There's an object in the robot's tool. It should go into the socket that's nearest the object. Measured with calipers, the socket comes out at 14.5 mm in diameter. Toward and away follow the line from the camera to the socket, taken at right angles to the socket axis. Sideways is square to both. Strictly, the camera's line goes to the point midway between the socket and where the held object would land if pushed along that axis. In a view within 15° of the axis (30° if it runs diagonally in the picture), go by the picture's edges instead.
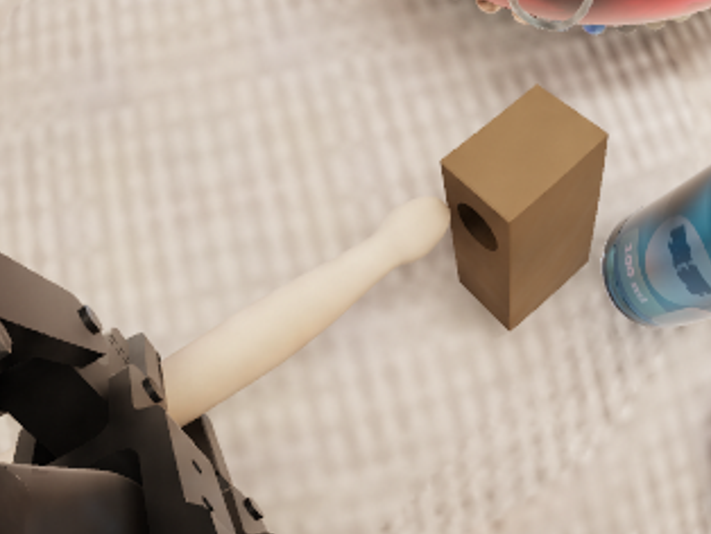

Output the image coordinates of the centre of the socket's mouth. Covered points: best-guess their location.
(477, 227)
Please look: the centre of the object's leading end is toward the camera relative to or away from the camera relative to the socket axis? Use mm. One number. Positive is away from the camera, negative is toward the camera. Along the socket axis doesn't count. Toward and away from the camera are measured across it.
1.6
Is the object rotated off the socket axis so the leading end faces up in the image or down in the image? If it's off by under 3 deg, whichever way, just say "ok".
ok
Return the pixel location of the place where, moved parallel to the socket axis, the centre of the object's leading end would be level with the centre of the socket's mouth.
(452, 199)
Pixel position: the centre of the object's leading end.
(444, 205)
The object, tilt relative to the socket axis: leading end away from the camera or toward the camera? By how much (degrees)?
Away, 1 deg
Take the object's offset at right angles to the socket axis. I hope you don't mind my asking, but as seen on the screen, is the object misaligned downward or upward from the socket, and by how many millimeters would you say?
Upward, 9.1 mm
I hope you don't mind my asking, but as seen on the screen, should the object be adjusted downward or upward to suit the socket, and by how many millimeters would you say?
Downward, 9.1 mm
